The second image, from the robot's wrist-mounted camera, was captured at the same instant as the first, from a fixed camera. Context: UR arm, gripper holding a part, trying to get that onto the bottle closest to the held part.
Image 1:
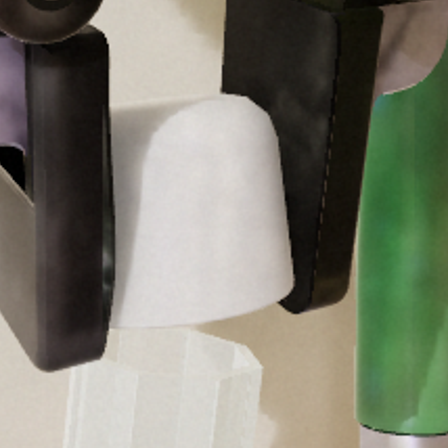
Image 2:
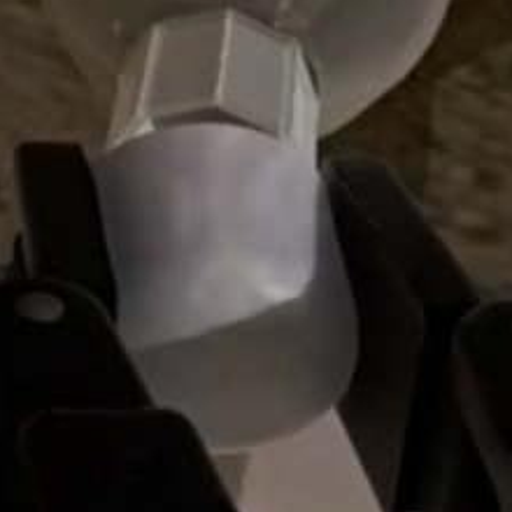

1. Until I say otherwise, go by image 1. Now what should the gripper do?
Tilt the part's rear end 12 degrees right and 3 degrees to the far side, pivoting on its leading end. Then guide it straight on.
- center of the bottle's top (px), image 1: [166, 349]
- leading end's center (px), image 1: [173, 294]
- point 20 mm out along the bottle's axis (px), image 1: [184, 184]
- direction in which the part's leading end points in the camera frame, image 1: [0.11, 0.99, 0.12]
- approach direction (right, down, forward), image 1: [-0.11, 0.99, 0.09]
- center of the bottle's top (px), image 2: [205, 180]
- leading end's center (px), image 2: [195, 220]
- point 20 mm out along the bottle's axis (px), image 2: [189, 300]
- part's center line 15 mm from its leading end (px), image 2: [213, 324]
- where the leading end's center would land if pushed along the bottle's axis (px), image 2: [200, 183]
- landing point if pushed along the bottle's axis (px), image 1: [167, 347]
